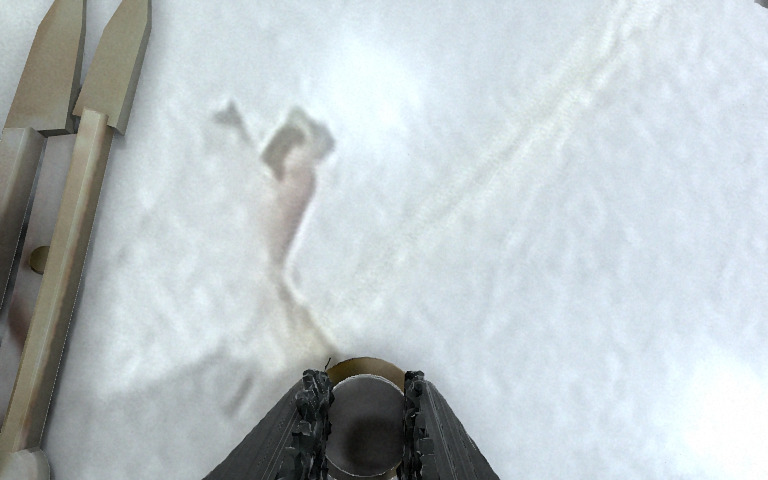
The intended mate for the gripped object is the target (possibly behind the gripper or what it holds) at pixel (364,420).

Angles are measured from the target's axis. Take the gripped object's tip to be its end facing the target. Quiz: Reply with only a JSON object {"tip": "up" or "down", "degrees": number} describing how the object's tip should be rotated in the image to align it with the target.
{"tip": "down", "degrees": 6}
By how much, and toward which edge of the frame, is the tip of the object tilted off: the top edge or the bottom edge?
6° toward the top edge
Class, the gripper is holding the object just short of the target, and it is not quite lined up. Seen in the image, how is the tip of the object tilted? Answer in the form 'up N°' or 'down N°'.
up 6°
